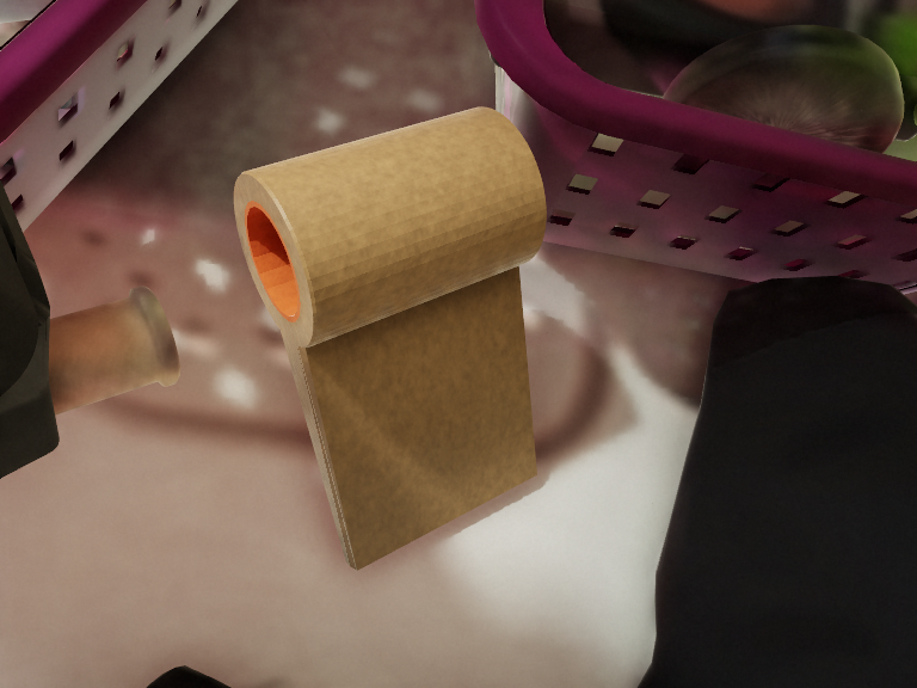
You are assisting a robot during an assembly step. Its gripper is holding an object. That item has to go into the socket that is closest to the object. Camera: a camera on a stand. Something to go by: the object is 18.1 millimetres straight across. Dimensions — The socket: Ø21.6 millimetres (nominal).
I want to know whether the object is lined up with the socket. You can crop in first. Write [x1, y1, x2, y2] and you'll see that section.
[10, 90, 390, 470]
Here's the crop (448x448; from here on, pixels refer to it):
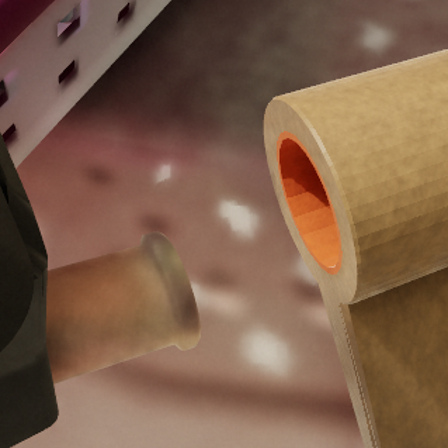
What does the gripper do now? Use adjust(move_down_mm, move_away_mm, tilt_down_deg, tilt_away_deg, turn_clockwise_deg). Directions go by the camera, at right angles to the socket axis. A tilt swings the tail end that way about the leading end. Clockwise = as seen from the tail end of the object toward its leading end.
adjust(-5.8, 0.4, 3, 3, 0)
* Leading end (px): (179, 288)
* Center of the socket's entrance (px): (308, 204)
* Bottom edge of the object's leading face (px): (198, 345)
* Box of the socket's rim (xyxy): [279, 138, 338, 267]
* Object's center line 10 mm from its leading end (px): (111, 308)
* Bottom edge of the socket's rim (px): (331, 268)
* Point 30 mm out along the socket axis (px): (120, 266)
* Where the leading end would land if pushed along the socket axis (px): (321, 238)
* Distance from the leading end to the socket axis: 5.8 mm
